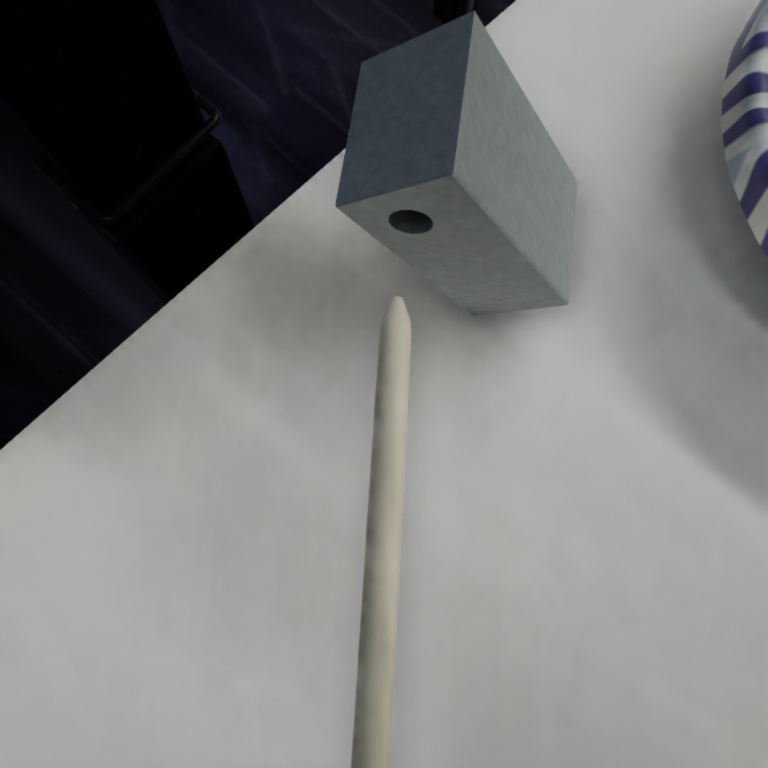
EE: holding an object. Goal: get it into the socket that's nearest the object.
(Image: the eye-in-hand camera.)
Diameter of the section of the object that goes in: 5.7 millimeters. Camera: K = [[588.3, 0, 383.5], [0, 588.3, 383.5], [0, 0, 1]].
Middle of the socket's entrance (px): (410, 222)
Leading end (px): (397, 298)
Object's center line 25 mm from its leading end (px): (389, 437)
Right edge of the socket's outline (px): (433, 225)
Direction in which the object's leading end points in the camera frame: [0.06, -0.97, 0.24]
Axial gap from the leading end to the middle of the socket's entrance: 16.4 mm
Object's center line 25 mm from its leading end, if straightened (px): (376, 435)
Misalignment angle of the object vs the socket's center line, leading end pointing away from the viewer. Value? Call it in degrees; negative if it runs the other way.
0
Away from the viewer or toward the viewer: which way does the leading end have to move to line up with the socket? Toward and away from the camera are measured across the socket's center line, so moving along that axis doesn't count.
Away
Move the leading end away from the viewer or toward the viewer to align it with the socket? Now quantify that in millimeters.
1.9 mm away
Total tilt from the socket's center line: 5°
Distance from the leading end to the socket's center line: 1.9 mm
